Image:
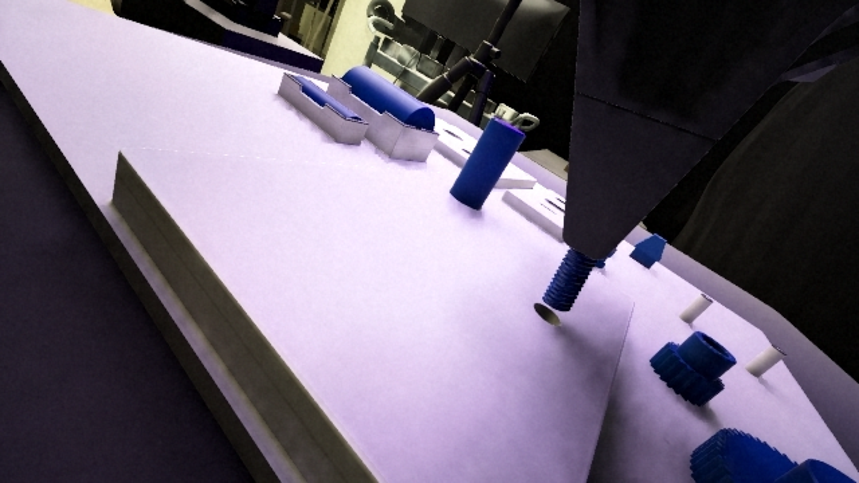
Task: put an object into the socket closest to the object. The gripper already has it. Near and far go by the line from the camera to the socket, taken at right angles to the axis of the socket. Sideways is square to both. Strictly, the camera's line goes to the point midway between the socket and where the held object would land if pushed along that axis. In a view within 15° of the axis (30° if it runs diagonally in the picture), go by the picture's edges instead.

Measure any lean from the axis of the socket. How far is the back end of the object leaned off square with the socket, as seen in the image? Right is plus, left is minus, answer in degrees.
-9.4°

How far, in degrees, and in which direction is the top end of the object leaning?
9.4° to the left

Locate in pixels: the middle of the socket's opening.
[547, 314]

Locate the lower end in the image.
[555, 304]

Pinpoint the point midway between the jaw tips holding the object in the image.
[583, 245]

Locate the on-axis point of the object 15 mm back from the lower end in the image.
[580, 259]

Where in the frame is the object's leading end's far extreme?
[558, 300]

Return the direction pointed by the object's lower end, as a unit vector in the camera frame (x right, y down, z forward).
[-0.34, 0.88, 0.33]

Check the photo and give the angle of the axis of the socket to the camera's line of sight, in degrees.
67.4°

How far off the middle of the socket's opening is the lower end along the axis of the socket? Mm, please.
3.9 mm

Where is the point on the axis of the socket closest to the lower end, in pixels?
[555, 304]

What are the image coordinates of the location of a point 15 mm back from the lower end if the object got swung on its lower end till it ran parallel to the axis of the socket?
[588, 264]
